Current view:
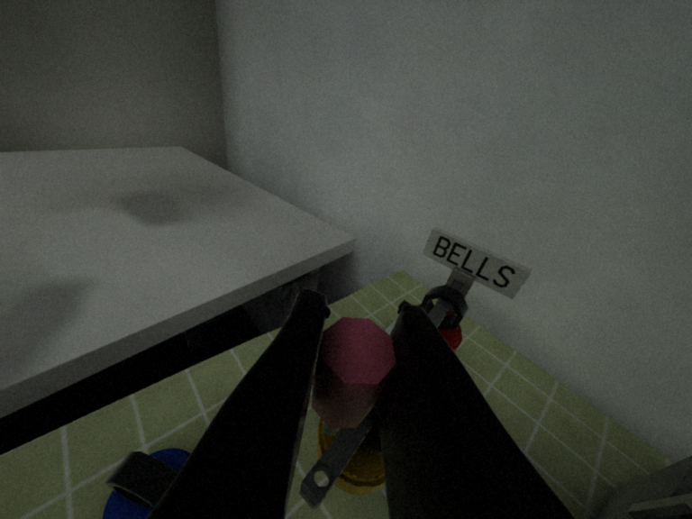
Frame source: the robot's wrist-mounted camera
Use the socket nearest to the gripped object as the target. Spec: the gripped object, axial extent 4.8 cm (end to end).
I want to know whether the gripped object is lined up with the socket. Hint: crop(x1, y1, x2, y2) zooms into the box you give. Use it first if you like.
crop(250, 359, 410, 519)
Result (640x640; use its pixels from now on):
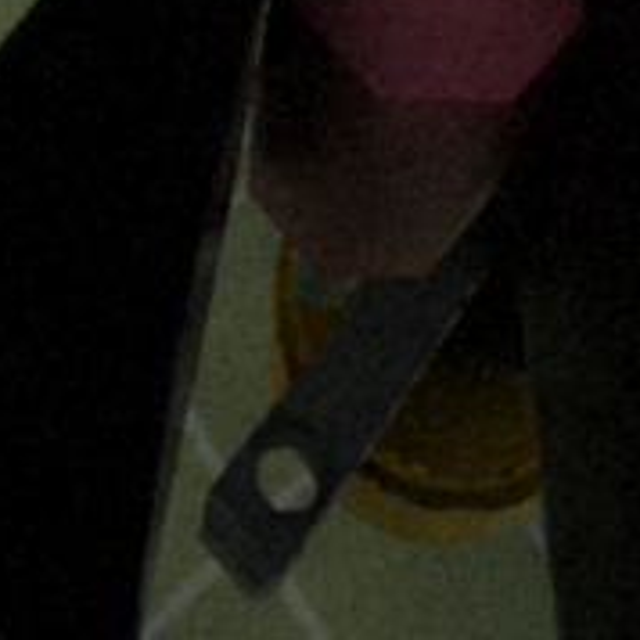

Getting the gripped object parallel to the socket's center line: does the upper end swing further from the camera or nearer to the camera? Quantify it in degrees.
4° further

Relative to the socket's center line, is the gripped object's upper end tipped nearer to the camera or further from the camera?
nearer

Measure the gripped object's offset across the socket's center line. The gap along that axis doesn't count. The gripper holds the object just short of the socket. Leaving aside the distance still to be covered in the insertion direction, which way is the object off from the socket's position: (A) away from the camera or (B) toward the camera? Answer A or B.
A

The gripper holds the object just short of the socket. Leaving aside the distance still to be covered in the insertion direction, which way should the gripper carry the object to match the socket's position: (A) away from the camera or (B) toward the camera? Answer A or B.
B

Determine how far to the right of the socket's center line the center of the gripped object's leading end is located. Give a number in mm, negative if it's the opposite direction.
-2.6

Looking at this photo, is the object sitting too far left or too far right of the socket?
It's sitting too far left.

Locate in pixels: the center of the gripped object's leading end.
(315, 292)

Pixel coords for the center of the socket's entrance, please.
(291, 464)

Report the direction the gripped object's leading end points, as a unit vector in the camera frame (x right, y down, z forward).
[-0.17, 0.76, 0.63]

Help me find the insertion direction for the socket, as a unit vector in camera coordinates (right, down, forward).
[-0.17, 0.81, 0.56]

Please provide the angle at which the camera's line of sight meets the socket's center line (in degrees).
17

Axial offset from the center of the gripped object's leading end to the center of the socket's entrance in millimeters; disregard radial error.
28.8 mm

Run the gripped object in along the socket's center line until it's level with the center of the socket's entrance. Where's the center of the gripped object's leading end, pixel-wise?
(273, 429)
